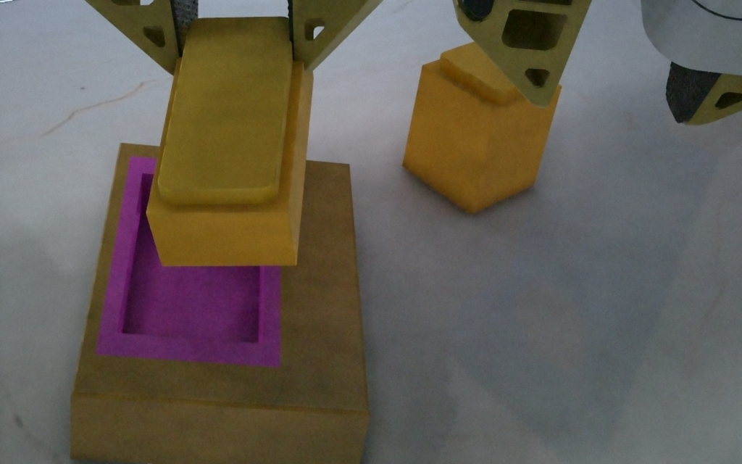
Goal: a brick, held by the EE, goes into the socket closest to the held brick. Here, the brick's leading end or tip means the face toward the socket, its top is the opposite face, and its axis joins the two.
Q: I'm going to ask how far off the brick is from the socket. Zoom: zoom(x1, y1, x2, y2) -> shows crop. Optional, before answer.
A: zoom(60, 0, 470, 410)
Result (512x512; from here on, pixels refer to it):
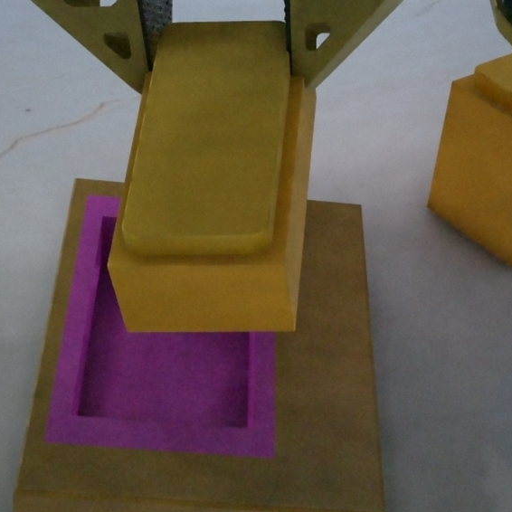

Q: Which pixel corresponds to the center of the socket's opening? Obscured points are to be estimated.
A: (172, 314)

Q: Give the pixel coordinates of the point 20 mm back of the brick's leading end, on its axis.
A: (213, 135)

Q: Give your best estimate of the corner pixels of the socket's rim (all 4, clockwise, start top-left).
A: (102, 216), (256, 229), (253, 428), (70, 415)

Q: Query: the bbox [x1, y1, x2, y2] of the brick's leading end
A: [126, 96, 316, 332]

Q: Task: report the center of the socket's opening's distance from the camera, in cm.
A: 31.8 cm

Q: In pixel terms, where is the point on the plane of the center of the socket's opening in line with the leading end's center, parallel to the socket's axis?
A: (216, 310)

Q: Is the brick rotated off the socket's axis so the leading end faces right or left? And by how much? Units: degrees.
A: Right, 12°

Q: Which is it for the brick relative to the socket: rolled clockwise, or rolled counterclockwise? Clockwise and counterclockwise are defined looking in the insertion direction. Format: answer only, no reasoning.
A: Clockwise

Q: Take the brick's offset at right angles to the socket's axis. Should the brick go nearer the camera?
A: Yes

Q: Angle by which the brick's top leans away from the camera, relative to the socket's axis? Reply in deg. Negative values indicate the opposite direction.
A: -13

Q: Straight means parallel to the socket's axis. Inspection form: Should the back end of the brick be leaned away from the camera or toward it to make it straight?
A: The back end should be leaned 13° away from the camera.

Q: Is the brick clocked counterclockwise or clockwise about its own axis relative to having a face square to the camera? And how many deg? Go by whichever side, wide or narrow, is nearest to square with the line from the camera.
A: Clockwise, 14°

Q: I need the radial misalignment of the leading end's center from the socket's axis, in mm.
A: 9.6 mm
